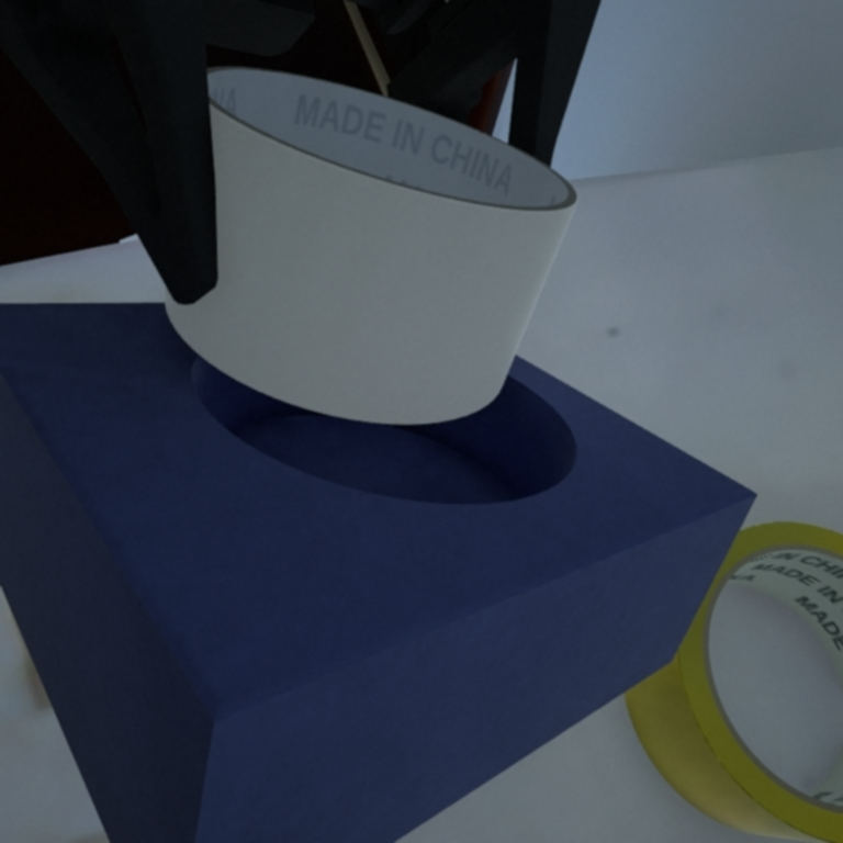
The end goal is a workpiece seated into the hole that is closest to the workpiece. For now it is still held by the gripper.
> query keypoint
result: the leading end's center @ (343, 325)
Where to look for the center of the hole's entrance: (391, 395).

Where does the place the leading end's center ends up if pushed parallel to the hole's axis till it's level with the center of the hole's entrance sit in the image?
(339, 347)
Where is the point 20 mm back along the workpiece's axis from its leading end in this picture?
(364, 246)
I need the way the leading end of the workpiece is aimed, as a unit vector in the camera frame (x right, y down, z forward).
[-0.28, 0.81, 0.52]
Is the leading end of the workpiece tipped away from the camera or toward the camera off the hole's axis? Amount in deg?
Away, 7°
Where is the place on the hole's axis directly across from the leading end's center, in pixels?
(397, 371)
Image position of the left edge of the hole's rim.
(200, 352)
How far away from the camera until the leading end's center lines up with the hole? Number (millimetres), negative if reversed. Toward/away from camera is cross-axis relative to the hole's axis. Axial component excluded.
-21.7
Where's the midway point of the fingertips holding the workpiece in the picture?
(377, 293)
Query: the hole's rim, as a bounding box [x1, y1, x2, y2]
[192, 322, 575, 503]
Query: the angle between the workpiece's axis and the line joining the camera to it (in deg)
64°
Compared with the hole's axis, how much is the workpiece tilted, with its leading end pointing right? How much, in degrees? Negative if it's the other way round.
-3
